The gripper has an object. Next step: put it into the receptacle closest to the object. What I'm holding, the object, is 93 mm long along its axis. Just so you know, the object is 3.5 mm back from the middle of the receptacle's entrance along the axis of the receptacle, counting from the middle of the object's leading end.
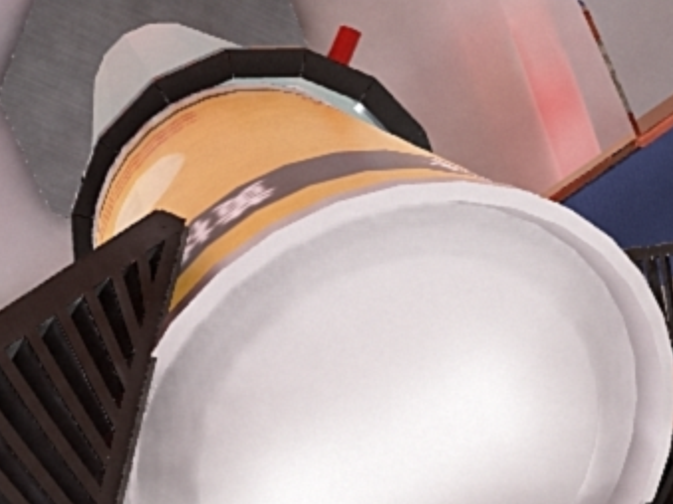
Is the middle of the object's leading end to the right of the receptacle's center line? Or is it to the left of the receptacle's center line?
Left
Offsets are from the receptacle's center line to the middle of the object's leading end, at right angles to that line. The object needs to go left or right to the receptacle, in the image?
Right
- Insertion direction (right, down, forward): [-0.30, -0.16, 0.94]
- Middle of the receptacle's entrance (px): (268, 242)
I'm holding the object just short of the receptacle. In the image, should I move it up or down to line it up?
down
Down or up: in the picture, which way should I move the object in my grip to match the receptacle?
down
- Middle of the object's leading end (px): (250, 239)
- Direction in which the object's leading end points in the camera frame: [-0.31, -0.16, 0.94]
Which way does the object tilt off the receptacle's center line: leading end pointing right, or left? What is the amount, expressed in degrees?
1° left
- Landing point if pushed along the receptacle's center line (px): (247, 234)
